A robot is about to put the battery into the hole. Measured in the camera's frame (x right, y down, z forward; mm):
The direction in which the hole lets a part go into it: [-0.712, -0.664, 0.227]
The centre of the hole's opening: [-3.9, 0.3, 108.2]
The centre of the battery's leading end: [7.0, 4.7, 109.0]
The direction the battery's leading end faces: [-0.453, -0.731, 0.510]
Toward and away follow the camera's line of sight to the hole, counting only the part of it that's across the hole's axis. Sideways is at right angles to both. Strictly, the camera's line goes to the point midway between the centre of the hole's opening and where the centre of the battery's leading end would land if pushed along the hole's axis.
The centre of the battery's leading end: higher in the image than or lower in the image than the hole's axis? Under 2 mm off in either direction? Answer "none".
higher

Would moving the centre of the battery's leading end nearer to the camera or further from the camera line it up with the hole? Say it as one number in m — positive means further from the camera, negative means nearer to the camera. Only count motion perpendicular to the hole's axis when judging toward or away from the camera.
-0.0032

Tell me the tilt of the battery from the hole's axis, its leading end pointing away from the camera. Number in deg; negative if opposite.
18

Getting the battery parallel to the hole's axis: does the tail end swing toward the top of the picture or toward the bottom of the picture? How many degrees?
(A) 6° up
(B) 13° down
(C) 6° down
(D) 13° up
D
